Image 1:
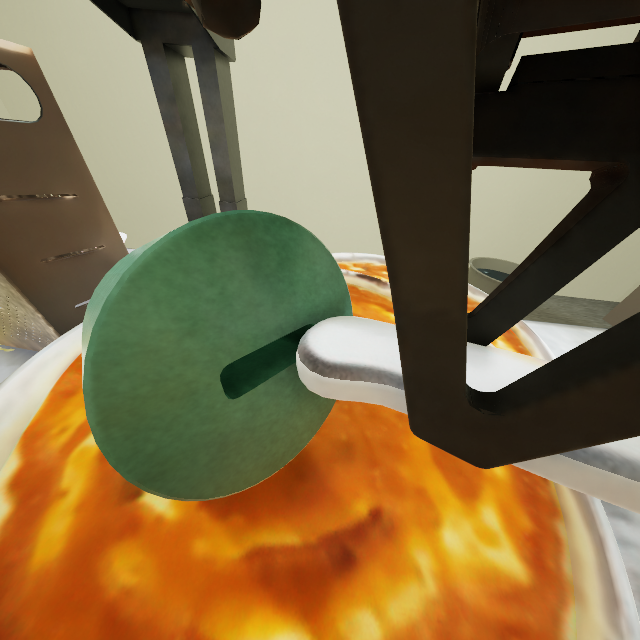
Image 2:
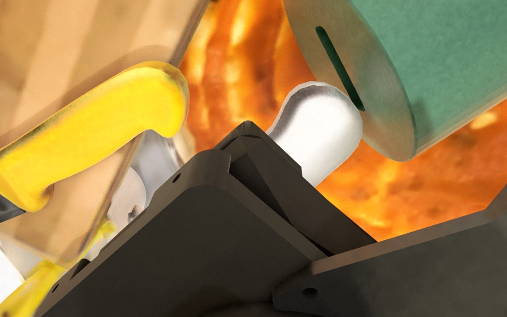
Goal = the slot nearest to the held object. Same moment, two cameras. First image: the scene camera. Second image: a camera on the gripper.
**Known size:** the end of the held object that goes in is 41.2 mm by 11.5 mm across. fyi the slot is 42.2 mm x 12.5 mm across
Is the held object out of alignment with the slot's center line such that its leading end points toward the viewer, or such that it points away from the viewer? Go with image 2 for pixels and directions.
Toward

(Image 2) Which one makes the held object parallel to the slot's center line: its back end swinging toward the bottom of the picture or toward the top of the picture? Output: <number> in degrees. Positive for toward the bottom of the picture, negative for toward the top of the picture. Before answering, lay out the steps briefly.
Leading end at (351, 100)
20 mm back along its center line: (315, 129)
If it were straight, that would be at (312, 125)
The difference has a component of 5.4 px toward the bottom of the picture
At about 2.24 px/mm, that's 5.4 / 2.24 = 2.4 mm
Its back end leans asin(2.4 / 20) = 7° that way, so its leading end points toward the top of the picture
=> -7

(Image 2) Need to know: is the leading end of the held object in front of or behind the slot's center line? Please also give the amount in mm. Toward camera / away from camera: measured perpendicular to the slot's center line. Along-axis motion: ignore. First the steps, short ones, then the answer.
Image 2: leading end at (351, 100), slot at (340, 70)
Image 1: leading end at (309, 336), slot at (278, 355)
Let g be the gap along the axis, d the offset away from image 2's camera, and s the offset downward in image 2
s ≈ 13.5 mm
In image 2 it looks 2.9 mm out along the axis: 0.96 g + 0.29 d - 0.01 s = 2.9
In image 1 it looks -11.0 mm across the axis (down is positive): 0.49 d - 0.87 s = -11.0
Solving: g = 2.7 mm, d = 1.5 mm
=> Behind, 1.5 mm

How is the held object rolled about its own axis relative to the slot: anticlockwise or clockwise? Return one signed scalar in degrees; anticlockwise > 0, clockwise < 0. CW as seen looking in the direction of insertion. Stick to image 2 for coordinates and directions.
1

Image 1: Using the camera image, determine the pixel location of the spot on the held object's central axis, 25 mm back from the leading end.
(370, 357)

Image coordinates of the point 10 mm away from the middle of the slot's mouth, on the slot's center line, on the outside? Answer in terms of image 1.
(297, 363)

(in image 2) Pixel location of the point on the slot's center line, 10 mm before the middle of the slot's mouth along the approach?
(321, 82)

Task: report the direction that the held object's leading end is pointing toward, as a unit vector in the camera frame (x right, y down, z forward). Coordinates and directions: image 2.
[0.74, -0.62, -0.26]

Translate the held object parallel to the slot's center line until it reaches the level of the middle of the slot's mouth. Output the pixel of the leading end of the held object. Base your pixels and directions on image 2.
(356, 97)

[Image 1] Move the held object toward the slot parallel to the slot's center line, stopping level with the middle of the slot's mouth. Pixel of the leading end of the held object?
(304, 335)
